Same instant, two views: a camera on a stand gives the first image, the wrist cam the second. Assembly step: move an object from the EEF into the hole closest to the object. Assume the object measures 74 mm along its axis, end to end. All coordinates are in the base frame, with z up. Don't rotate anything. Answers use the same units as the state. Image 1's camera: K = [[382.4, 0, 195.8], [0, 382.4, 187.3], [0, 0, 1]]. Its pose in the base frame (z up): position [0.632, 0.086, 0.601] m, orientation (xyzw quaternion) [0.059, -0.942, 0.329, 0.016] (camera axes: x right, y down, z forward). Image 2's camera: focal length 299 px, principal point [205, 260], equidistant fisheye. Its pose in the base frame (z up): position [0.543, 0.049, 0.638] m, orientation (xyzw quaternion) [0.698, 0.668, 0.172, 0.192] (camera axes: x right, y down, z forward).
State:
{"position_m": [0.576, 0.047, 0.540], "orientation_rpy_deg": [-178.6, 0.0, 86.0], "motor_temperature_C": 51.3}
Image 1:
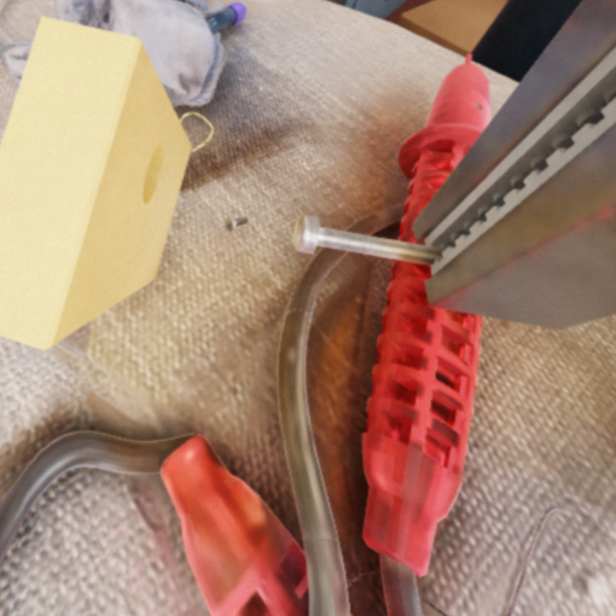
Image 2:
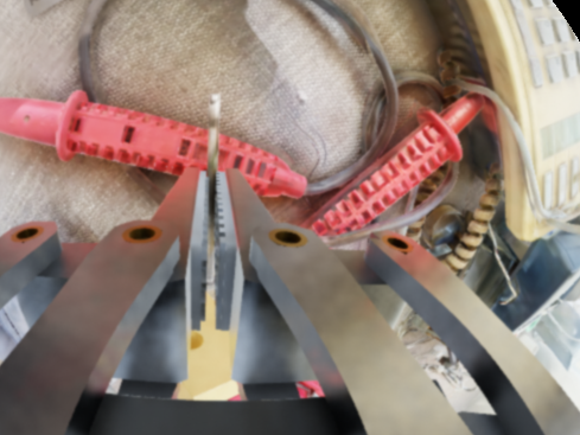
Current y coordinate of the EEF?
0.047 m
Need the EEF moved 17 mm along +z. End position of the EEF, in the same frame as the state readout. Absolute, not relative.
[0.576, 0.047, 0.557]
